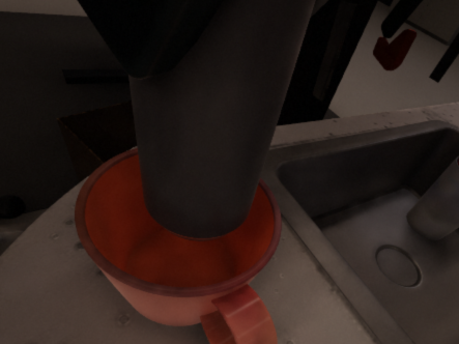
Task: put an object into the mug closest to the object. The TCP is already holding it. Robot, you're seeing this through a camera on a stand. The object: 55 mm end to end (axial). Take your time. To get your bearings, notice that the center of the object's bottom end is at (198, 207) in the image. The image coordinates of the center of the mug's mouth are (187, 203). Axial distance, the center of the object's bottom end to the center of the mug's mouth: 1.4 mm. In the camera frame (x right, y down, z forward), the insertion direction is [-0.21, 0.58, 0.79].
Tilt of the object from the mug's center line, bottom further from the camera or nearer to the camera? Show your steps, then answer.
If it were straight, the object would be seen about 43° from end-on
It's seen about 45° from end-on
Its back end leans 45 - 43 = 2° further from the camera, so its bottom points nearer to the camera
So: Nearer

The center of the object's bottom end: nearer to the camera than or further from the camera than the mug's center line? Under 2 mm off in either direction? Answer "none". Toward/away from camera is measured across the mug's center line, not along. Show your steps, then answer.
Bottom at (198, 207), mug at (187, 203)
Gap along the axis ≈ 1.4 mm
Pushed straight in, it lands at (197, 211)
Its miss has a component of 6.4 px nearer to the camera
Scale that way ≈ 2.57 px/mm
Offset = 6.4 / 2.57 = 2.5 mm
So: Nearer
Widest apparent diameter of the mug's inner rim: 192 px
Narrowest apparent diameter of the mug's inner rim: 139 px
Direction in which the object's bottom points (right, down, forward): [-0.20, 0.60, 0.77]
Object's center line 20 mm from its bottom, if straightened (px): (205, 146)
